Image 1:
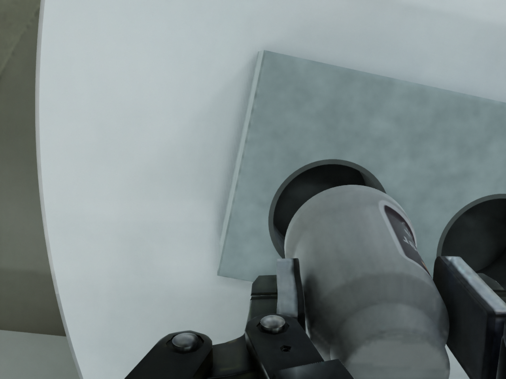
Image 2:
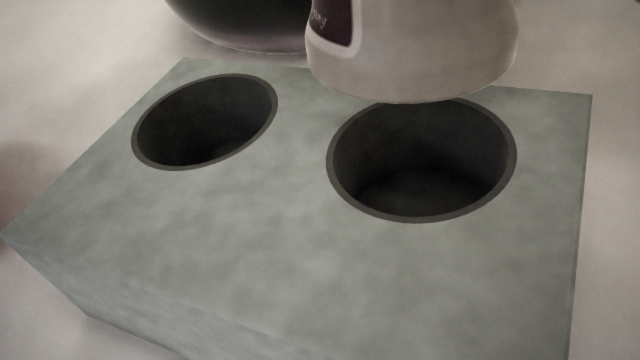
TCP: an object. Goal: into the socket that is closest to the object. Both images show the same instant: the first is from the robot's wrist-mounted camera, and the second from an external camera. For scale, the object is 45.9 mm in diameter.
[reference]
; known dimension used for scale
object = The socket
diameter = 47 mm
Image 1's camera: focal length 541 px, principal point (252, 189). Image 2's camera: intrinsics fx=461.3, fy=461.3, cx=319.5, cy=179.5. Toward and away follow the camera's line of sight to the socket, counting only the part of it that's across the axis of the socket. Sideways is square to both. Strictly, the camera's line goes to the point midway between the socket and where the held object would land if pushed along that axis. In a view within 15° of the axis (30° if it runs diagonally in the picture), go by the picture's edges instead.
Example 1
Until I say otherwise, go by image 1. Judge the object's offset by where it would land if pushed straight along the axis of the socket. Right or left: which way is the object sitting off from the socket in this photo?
right
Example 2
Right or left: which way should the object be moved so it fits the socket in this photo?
left
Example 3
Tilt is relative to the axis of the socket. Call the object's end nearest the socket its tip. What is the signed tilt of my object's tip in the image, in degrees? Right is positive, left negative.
6°
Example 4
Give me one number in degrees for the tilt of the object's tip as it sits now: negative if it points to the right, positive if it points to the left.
-6°
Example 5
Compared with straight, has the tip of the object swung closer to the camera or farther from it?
closer
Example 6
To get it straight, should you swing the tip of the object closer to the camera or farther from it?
farther
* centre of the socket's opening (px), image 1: (329, 219)
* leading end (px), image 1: (347, 243)
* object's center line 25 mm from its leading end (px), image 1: (359, 278)
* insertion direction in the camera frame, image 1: [-0.04, -0.24, 0.97]
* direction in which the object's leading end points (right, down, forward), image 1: [0.02, -0.36, 0.93]
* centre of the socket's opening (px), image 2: (417, 150)
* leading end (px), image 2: (407, 54)
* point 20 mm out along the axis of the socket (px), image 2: (414, 89)
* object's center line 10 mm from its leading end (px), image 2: (408, 10)
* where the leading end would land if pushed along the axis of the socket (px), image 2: (412, 150)
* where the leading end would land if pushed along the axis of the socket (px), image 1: (332, 219)
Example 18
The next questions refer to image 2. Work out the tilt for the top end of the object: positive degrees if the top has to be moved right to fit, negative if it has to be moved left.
-4°
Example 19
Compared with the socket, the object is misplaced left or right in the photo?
Left
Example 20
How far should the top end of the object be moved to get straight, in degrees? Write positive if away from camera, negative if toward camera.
-7°
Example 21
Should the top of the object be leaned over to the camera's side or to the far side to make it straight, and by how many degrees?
To the camera's side, 7 degrees.
